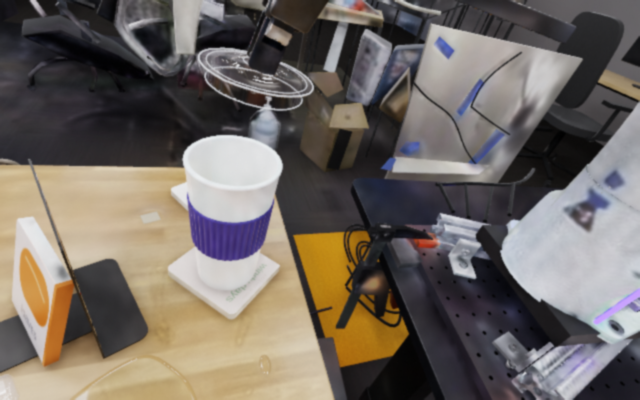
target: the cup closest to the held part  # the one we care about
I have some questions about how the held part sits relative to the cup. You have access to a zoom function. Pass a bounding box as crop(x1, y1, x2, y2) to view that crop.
crop(120, 20, 330, 230)
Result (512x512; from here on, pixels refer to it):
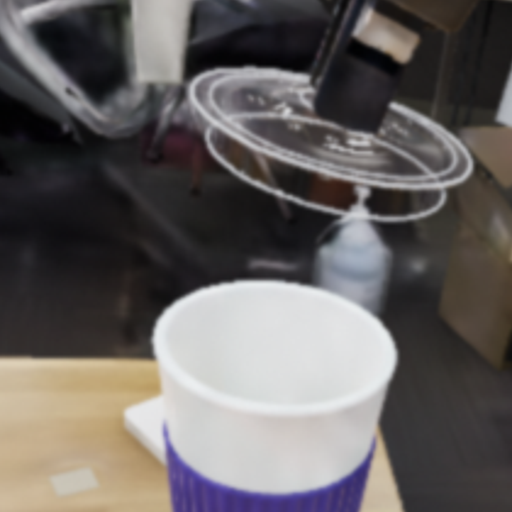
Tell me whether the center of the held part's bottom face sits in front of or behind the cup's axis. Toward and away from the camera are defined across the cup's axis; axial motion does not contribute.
Behind
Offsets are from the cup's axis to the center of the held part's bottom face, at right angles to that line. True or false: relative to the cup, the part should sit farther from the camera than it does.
False
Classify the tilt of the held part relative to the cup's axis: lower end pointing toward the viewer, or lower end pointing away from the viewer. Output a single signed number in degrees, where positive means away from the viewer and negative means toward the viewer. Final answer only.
-1
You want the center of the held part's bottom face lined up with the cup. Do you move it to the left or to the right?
Left
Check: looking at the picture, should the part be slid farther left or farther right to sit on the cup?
Farther left
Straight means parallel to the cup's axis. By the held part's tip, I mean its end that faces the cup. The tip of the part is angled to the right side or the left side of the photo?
It is angled to the left side.
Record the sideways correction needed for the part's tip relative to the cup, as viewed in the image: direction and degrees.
Right, 5°
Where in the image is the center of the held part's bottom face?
(330, 165)
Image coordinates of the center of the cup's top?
(280, 338)
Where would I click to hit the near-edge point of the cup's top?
(271, 411)
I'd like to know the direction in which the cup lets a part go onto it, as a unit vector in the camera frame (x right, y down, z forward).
[-0.22, 0.76, 0.61]
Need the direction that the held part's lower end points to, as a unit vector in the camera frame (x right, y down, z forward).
[-0.30, 0.77, 0.57]
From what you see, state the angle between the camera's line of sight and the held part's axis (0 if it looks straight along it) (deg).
70°
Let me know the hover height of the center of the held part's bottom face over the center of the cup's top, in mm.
66 mm
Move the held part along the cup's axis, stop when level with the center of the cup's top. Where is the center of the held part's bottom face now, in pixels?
(314, 325)
